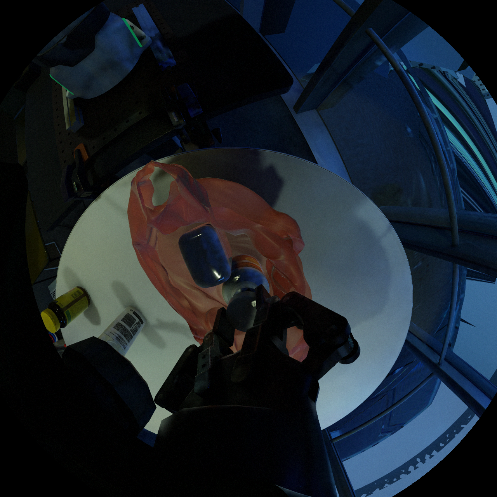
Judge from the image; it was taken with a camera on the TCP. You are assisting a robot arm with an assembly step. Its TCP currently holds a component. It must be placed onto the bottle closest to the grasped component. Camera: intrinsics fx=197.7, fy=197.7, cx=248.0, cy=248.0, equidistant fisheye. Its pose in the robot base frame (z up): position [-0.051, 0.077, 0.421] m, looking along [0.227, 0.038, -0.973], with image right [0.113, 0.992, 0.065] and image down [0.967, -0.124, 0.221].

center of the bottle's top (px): (246, 300)
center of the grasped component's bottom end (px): (247, 309)
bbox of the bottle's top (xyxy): [232, 287, 261, 313]
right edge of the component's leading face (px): (268, 307)
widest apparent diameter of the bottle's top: 30 px
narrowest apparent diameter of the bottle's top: 26 px
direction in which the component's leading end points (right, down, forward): [0.05, -0.21, 0.98]
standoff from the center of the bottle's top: 18.4 mm
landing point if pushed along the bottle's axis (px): (246, 300)

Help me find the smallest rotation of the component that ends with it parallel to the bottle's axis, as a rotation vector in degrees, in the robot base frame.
[-6, 1, 0]

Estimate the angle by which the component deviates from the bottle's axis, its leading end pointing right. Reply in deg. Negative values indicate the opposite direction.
6

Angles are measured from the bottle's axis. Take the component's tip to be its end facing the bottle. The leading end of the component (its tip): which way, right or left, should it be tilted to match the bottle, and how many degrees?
Left, 6°

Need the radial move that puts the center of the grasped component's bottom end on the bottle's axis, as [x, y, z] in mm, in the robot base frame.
[0.1, 0.1, 0.0]

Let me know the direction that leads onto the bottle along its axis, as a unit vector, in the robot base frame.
[0.00, 0.00, -1.00]
